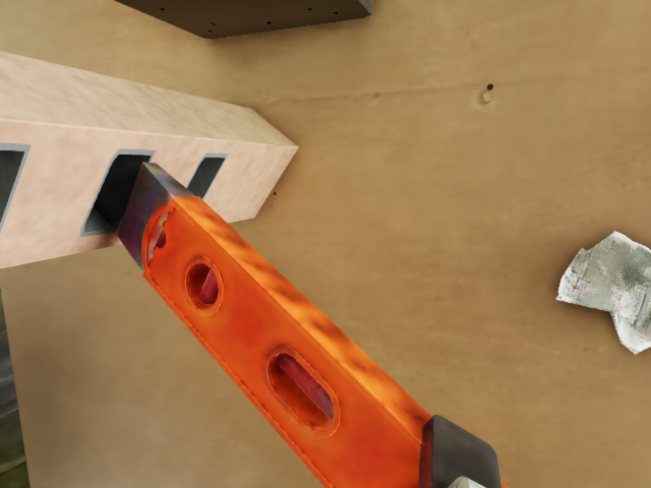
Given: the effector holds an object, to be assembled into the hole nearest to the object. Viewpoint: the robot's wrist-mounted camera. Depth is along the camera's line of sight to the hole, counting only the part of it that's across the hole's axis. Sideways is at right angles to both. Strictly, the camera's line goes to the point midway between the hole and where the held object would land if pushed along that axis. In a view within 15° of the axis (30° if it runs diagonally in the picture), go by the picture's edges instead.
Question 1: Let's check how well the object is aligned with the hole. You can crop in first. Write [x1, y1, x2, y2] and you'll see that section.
[30, 70, 360, 400]
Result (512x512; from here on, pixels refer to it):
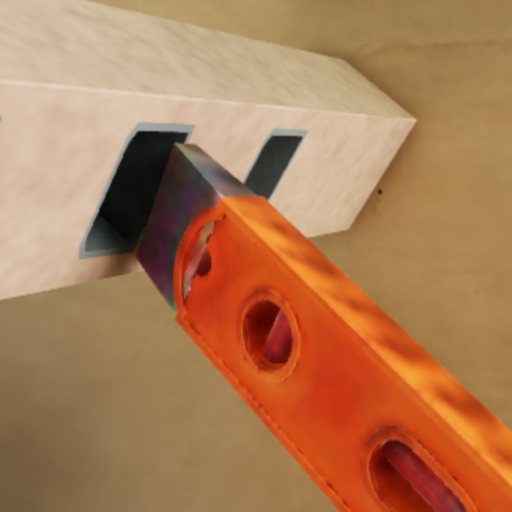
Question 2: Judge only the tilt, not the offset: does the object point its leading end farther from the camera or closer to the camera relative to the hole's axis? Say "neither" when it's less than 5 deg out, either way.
farther
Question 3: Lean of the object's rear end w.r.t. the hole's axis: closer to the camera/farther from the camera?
closer
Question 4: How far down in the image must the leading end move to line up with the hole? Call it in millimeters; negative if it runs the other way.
4.3
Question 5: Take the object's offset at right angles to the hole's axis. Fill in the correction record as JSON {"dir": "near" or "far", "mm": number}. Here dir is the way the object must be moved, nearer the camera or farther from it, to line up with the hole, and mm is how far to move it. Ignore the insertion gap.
{"dir": "near", "mm": 4.8}
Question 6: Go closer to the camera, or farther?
Closer.
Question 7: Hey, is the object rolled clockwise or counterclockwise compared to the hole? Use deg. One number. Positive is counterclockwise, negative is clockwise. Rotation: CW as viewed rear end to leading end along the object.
2
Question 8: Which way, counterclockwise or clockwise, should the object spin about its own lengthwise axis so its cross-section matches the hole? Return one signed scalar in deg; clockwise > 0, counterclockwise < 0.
2
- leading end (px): [163, 200]
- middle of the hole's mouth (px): [134, 193]
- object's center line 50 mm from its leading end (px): [262, 302]
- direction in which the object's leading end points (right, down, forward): [-0.71, -0.60, 0.37]
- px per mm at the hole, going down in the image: 3.5
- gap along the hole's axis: 4.8 mm
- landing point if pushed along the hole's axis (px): [153, 190]
